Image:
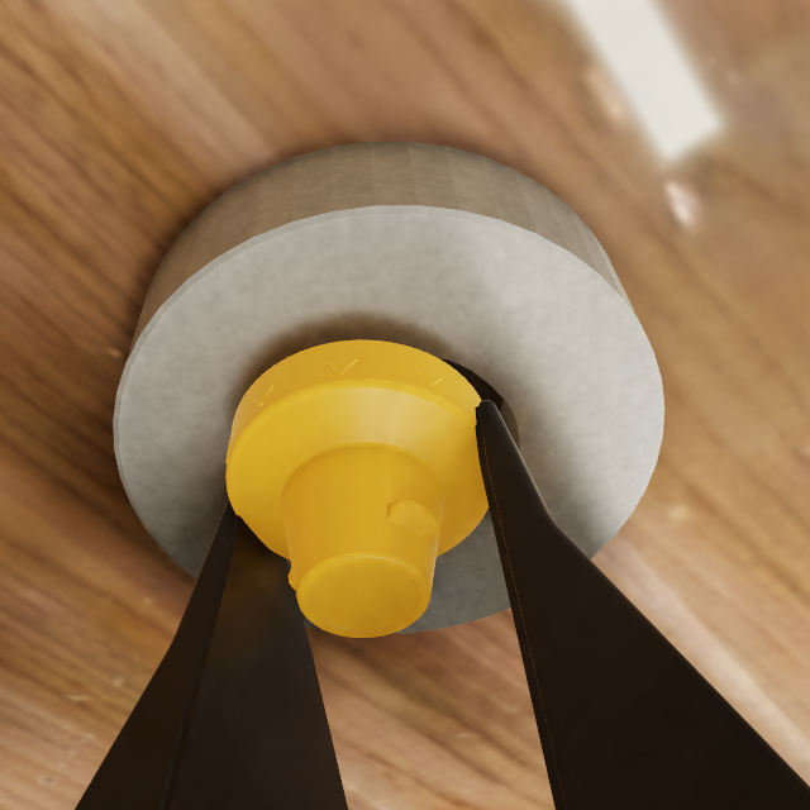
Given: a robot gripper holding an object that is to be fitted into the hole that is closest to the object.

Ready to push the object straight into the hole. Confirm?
Not yet. Tilt the object's tail end 3 degrees to the near side, pivoting on its leading end. Move the object 5.0 mm right and 9.8 mm to the far side. Then guide it straight in.
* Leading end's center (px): (361, 443)
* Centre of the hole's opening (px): (393, 458)
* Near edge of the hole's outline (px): (388, 352)
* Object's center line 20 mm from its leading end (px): (363, 539)
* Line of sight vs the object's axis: 42 degrees
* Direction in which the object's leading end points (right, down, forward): [-0.05, -0.64, 0.76]
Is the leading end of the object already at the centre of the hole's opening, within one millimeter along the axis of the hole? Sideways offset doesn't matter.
No
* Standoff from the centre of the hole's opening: 7.2 mm
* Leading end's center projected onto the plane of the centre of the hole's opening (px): (360, 415)
